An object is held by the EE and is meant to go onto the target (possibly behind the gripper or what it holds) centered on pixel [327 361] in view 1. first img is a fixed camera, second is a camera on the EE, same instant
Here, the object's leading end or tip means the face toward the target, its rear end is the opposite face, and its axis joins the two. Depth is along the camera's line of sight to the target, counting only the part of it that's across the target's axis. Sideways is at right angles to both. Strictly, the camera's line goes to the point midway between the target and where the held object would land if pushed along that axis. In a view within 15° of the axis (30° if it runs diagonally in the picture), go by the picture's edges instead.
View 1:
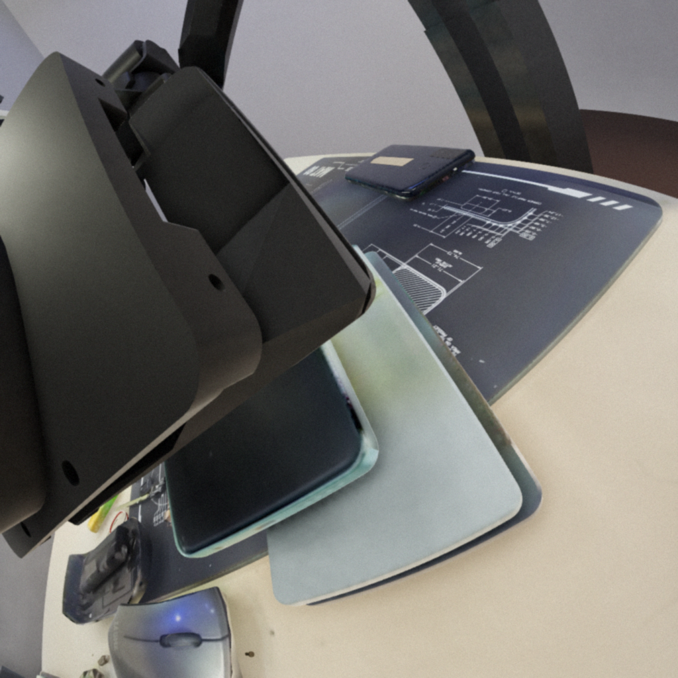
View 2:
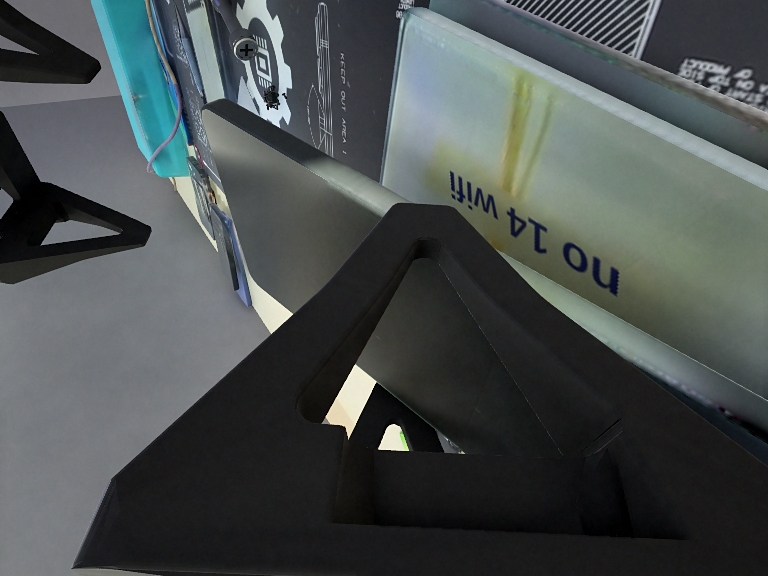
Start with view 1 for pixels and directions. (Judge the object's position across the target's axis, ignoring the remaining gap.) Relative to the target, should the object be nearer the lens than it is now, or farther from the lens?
Nearer
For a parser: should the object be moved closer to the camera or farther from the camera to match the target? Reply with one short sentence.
It should be moved closer to the camera.
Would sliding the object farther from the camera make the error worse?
Yes
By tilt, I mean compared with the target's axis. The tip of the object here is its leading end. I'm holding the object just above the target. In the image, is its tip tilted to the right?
Yes
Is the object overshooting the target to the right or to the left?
left
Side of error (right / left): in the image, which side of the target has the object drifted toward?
Left
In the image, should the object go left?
No
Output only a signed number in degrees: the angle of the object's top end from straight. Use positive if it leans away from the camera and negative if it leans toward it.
-13
